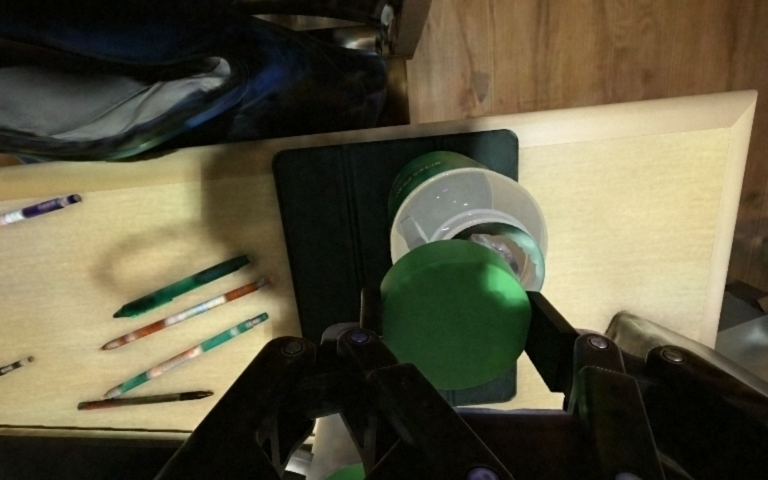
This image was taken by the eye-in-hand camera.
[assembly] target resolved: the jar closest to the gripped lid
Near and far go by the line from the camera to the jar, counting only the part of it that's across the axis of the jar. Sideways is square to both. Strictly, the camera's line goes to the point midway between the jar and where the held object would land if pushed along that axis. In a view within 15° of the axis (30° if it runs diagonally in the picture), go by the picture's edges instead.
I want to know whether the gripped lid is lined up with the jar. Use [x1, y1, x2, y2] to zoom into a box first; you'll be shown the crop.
[290, 150, 580, 440]
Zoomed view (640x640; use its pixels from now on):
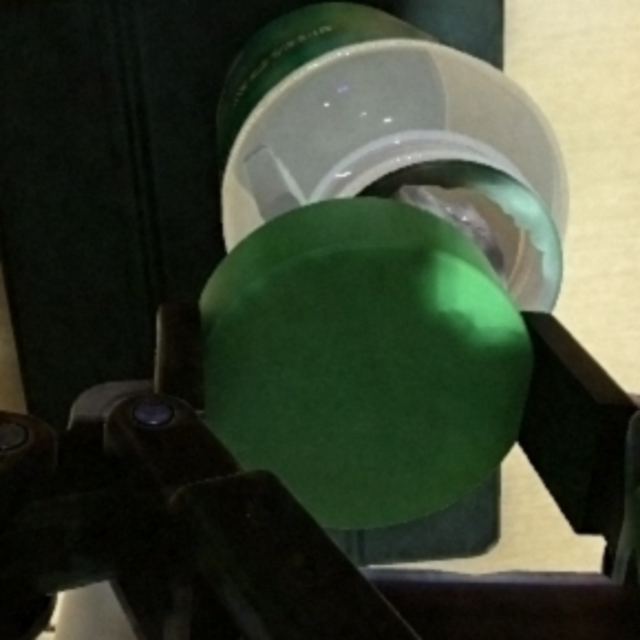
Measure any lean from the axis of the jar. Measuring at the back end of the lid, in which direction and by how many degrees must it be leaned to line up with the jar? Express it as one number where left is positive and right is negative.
-2°
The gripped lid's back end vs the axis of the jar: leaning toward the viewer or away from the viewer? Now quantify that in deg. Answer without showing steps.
away, 4°
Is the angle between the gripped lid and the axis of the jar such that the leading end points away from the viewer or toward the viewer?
toward
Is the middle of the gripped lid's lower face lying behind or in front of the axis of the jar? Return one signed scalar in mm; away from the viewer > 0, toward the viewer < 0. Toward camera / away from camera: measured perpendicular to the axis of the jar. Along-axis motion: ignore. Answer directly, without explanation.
1
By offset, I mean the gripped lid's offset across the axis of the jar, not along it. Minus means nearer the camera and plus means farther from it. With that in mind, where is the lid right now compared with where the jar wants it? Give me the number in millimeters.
+1 mm
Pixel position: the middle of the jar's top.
(439, 280)
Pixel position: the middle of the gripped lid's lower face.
(348, 341)
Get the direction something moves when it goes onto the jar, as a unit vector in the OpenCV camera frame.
[-0.01, -0.30, 0.95]
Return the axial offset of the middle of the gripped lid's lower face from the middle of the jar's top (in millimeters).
5 mm
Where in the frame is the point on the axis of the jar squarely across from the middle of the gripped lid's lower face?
(446, 291)
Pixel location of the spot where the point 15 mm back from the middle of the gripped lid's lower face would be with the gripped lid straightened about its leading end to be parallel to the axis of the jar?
(362, 380)
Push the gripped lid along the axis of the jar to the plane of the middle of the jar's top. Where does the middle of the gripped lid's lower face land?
(344, 330)
